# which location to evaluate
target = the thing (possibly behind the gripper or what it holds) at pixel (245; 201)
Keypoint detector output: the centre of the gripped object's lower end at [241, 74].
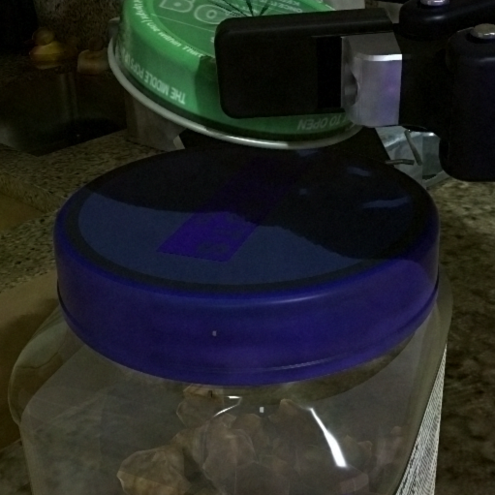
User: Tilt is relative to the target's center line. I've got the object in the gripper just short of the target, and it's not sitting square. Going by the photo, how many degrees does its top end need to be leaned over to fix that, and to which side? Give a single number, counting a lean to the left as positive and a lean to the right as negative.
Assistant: 15°
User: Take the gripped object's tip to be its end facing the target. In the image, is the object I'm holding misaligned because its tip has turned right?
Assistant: No
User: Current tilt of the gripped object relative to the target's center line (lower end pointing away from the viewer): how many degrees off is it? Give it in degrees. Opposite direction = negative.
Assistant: 13
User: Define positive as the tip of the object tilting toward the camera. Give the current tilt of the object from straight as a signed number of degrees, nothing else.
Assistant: -13
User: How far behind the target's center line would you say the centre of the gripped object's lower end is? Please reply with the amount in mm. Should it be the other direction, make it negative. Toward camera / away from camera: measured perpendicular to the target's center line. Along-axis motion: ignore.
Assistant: 0
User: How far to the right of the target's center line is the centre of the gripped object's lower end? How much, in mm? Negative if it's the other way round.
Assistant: 0
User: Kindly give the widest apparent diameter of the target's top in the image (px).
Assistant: 385
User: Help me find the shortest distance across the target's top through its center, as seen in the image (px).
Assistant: 157
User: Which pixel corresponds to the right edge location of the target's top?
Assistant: [432, 193]
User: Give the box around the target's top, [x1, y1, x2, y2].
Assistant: [53, 140, 438, 297]
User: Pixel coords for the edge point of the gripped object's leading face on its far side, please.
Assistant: [246, 22]
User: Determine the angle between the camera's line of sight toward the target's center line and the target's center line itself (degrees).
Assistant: 66
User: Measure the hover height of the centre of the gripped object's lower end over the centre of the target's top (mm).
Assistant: 39
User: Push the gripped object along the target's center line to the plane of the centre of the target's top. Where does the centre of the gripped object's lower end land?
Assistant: [246, 201]
